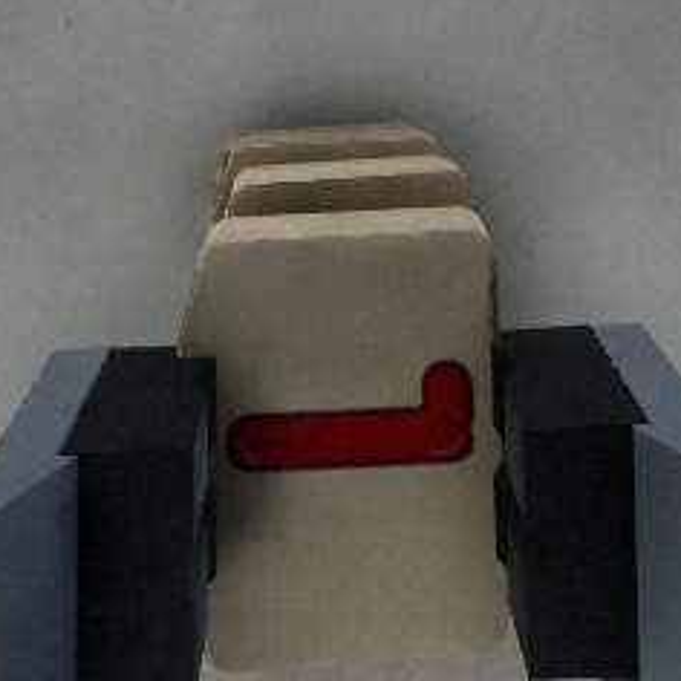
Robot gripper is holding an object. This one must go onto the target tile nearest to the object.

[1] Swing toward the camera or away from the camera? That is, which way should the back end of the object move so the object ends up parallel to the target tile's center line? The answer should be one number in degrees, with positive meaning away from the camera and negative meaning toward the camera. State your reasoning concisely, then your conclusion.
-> Leading end at [341, 407]
10 mm back along its center line: [343, 480]
If it were straight, that would be at [351, 472]
The difference has a component of 5.9 px away from the camera
At about 13.12 px/mm, that's 5.9 / 13.12 = 0.4 mm
Its back end leans asin(0.4 / 10) = 2° that way, so its leading end points toward the camera
So: -2
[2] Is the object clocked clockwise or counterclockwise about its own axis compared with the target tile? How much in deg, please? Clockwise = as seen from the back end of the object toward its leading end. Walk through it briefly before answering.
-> Across its leading end, its midline runs from [188, 416] to [491, 397]
Matched to the target tile, that would run from [188, 417] to [491, 397]
So it's rolled about 0°
So: 0 degrees
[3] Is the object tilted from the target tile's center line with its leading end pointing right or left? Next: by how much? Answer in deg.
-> right, 5 degrees
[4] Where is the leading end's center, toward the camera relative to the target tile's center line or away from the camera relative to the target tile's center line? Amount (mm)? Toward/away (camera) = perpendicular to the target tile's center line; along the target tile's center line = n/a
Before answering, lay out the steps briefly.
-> Leading end at [341, 407], target tile at [351, 356]
Gap along the axis ≈ 8.7 mm
Pushed straight on, it lands at [334, 362]
Its miss has a component of 1.3 px away from the camera
Scale that way ≈ 10.17 px/mm
Offset = 1.3 / 10.17 = 0.1 mm
So: away, 0.1 mm
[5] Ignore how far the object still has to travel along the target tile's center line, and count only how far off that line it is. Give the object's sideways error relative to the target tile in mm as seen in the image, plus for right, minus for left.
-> -1.8 mm
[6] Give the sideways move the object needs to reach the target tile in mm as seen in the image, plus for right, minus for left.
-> +1.8 mm
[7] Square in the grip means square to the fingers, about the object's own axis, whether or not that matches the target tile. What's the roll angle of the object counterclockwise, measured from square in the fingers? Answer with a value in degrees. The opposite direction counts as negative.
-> 1
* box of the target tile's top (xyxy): [212, 170, 491, 555]
